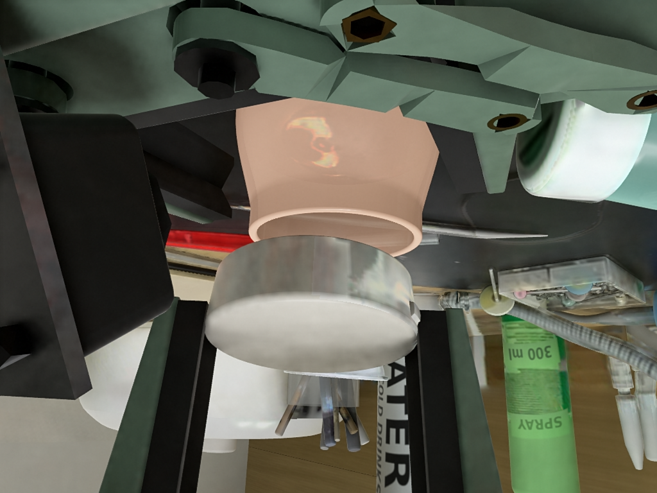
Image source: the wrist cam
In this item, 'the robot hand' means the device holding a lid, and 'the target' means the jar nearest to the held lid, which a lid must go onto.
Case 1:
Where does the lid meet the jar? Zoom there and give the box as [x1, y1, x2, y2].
[160, 100, 520, 460]
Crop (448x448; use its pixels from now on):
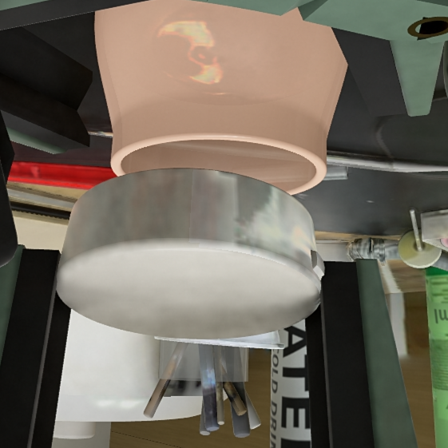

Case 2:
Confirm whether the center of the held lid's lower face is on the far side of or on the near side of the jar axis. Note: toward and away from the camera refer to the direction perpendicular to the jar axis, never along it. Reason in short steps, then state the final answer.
Leading end at (192, 230), jar at (218, 174)
Gap along the axis ≈ 12.2 mm
Pushed straight on, it lands at (194, 180)
Its miss has a component of 6.9 px to the far side
Scale that way ≈ 1.24 px/mm
Offset = 6.9 / 1.24 = 5.6 mm
Answer: far side

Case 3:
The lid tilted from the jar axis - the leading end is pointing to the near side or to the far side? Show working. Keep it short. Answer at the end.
Leading end at (192, 230)
10 mm back along its center line: (190, 270)
If it were straight, that would be at (190, 272)
The difference has a component of 1.5 px to the near side
At about 0.64 px/mm, that's 1.5 / 0.64 = 2.3 mm
Its back end leans asin(2.3 / 10) = 13° that way, so its leading end points to the far side
Answer: far side

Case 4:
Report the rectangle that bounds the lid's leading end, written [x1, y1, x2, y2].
[70, 166, 313, 275]

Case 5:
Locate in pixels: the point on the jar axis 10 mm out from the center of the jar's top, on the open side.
(216, 216)

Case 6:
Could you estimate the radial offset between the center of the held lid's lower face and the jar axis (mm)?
7.8 mm
